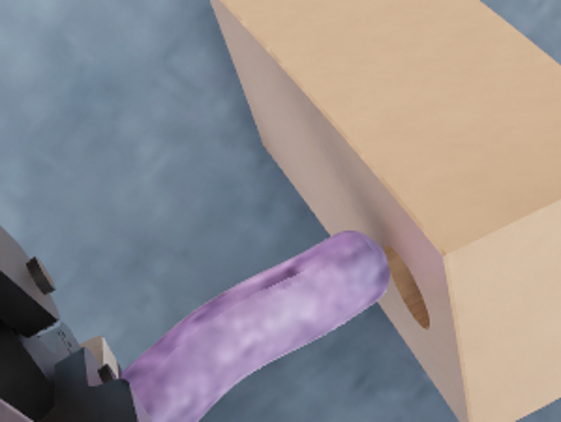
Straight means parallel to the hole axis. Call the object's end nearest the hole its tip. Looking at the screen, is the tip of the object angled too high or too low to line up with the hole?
Too high
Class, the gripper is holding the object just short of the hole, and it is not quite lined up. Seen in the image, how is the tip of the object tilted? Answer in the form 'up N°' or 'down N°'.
up 4°
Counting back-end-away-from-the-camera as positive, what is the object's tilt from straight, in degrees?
-11 degrees
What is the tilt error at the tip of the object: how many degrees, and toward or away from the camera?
11° away from the camera
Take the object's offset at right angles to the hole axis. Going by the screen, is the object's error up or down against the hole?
The error is up on the screen.
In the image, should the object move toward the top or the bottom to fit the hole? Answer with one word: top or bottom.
bottom
